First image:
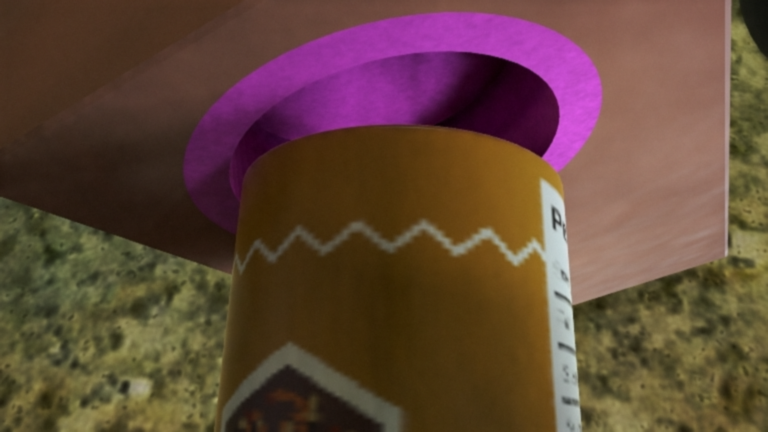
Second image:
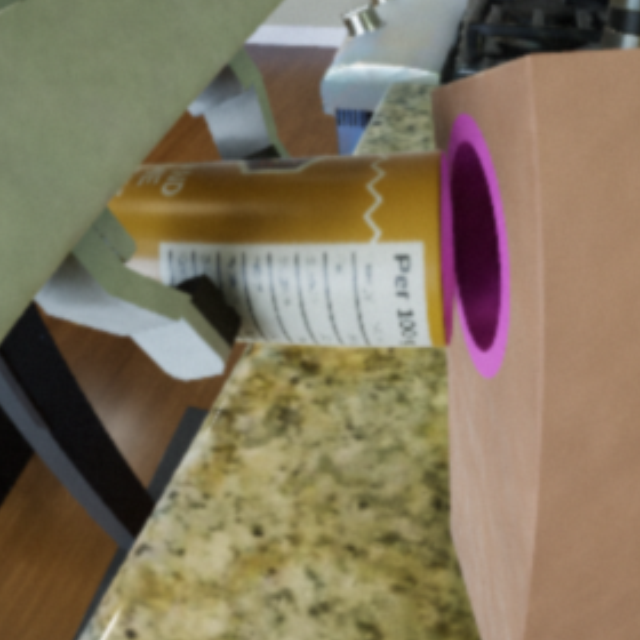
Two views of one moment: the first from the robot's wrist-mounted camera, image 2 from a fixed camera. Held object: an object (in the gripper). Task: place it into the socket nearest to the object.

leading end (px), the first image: (401, 197)
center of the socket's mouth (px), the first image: (397, 164)
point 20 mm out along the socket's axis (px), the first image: (425, 281)
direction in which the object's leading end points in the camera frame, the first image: [0.03, -0.94, 0.34]
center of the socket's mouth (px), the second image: (471, 246)
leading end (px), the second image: (448, 248)
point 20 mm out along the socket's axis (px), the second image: (390, 254)
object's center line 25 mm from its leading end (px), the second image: (348, 251)
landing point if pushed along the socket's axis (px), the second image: (471, 245)
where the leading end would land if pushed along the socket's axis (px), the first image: (394, 165)
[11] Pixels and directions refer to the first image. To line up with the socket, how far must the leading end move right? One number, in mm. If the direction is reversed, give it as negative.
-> 0.6
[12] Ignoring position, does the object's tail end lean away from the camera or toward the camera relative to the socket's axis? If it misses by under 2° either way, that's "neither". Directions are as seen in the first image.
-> away
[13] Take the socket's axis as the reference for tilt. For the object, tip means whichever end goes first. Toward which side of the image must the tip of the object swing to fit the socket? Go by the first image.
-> Left
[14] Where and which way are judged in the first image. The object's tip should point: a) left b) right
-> a
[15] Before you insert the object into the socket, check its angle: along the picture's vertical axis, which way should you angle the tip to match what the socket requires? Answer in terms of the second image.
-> Up
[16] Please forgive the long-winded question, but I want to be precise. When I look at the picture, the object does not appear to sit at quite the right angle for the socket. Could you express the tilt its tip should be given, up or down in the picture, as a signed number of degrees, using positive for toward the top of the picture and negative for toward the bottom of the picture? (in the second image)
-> +4°
